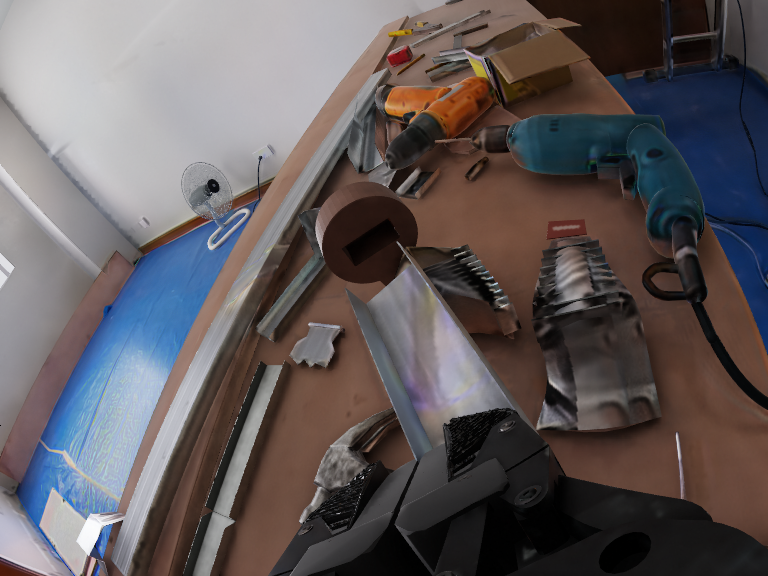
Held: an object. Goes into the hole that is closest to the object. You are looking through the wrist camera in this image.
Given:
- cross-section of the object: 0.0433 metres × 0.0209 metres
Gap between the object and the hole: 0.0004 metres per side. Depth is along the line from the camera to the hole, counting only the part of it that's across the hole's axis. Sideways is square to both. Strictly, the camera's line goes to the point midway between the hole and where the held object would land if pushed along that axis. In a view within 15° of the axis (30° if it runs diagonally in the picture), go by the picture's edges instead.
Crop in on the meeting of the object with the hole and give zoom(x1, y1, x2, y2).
zoom(230, 90, 580, 440)
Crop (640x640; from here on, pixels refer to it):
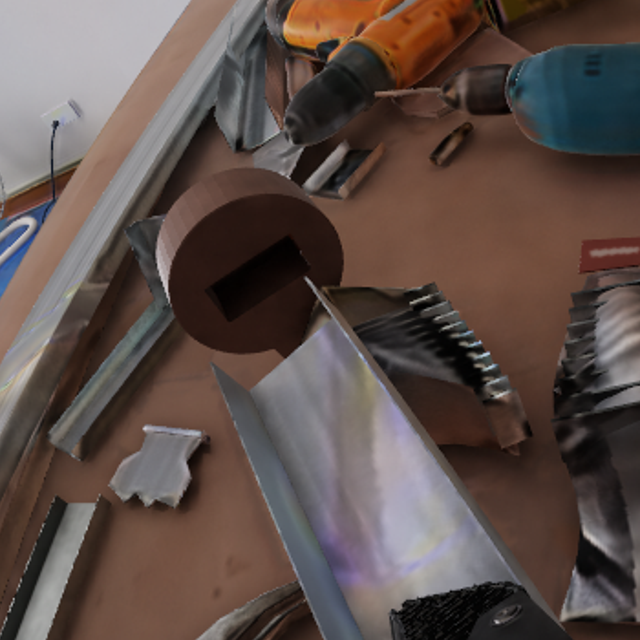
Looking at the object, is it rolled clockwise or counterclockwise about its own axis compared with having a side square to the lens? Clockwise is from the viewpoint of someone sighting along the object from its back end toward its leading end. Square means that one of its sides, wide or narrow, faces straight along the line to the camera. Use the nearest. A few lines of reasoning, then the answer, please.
Across its leading end, its midline runs from [229, 378] to [323, 294]
Square to the camera, that would run from [220, 368] to [331, 305]
So it's rolled about 15° counterclockwise
Answer: Counterclockwise
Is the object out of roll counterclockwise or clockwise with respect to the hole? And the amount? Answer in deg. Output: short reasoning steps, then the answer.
Across its leading end, its midline runs from [229, 378] to [323, 294]
Matched to the hole, that would run from [223, 371] to [328, 301]
So it's rolled about 10° counterclockwise
Answer: 10° counterclockwise
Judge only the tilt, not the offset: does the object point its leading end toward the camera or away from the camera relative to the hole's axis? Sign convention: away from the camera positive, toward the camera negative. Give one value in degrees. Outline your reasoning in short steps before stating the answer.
Leading end at [275, 336]
50 mm back along its center line: [326, 427]
If it were straight, that would be at [327, 431]
The difference has a component of 4.1 px toward the camera
At about 2.39 px/mm, that's 4.1 / 2.39 = 1.7 mm
Its back end leans asin(1.7 / 50) = 2° that way, so its leading end points away from the camera
Answer: +2
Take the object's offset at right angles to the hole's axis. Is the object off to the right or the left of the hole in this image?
The left
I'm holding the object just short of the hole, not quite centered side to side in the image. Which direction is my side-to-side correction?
Rightward.
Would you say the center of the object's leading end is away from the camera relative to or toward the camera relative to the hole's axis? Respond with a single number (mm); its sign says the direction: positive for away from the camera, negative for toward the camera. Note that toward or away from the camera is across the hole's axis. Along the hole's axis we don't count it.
-21.4
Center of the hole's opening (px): [258, 279]
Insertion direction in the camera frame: [-0.30, -0.57, 0.76]
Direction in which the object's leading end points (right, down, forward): [-0.30, -0.54, 0.79]
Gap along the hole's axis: 68.5 mm
